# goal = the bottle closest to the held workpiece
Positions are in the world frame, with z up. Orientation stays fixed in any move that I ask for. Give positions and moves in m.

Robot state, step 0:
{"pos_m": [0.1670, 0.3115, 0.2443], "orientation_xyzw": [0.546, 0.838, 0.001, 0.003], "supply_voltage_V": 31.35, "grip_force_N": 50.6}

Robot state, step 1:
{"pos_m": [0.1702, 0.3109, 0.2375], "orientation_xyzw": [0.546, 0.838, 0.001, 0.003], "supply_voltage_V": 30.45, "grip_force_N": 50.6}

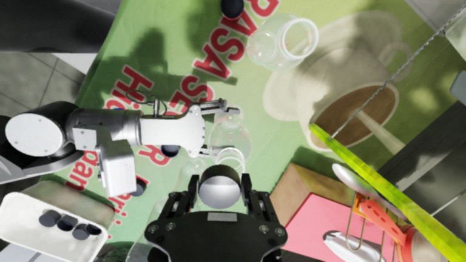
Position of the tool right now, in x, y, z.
[0.1702, 0.3109, 0.2375]
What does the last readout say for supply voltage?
30.45 V
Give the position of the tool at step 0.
[0.1670, 0.3115, 0.2443]
